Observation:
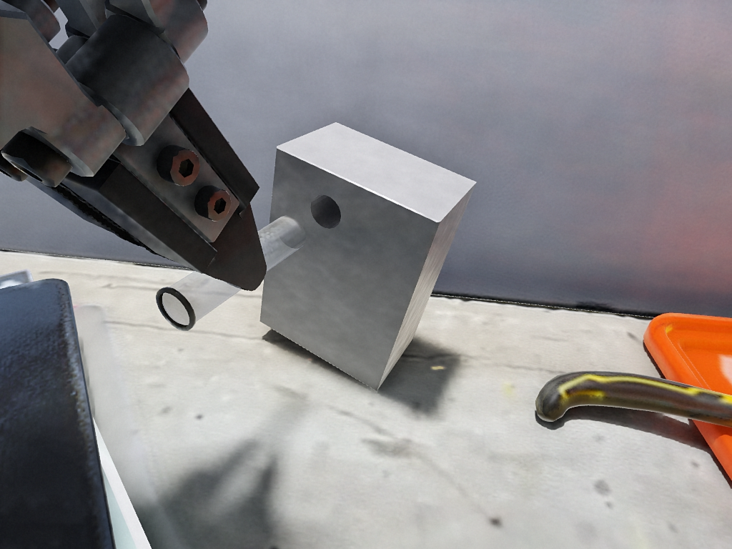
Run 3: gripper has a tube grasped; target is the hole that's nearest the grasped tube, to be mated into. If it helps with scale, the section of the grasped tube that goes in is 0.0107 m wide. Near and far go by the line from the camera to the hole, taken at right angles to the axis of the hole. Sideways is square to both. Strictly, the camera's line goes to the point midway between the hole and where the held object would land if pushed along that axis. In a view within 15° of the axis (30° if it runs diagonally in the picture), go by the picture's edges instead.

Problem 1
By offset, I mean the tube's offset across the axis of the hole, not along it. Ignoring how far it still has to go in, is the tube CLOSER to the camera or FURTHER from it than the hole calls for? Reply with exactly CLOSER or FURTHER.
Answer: FURTHER

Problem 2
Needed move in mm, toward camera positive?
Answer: 2.9 mm

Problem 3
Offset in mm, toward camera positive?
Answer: -2.9 mm
